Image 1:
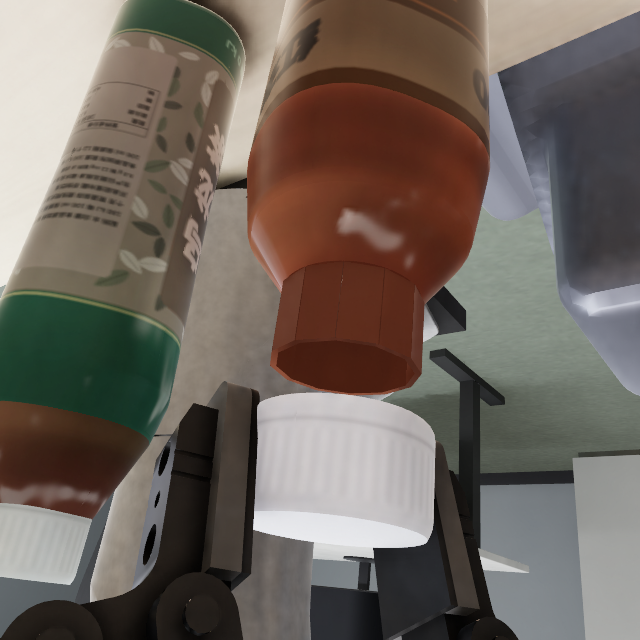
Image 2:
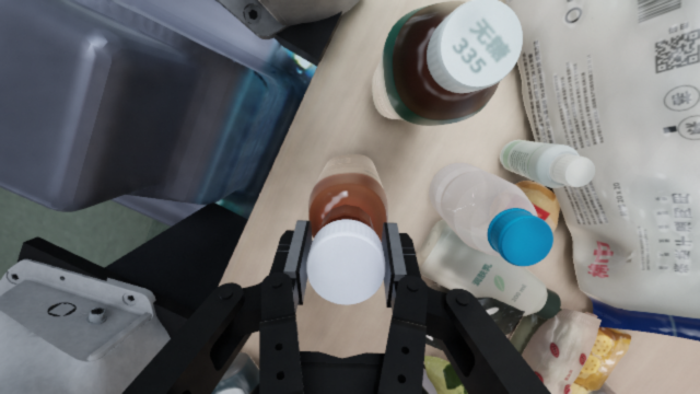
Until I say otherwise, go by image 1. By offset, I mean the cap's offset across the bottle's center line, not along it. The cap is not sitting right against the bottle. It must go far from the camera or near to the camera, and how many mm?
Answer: Far from the camera, by 1.7 mm.
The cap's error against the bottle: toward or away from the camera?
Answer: Toward
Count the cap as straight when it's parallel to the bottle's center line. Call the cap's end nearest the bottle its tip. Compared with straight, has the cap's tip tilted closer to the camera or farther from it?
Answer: Farther from the camera.
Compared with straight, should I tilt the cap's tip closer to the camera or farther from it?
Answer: Closer to the camera.
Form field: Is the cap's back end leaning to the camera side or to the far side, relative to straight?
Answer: The back end leans 2° to the camera side.
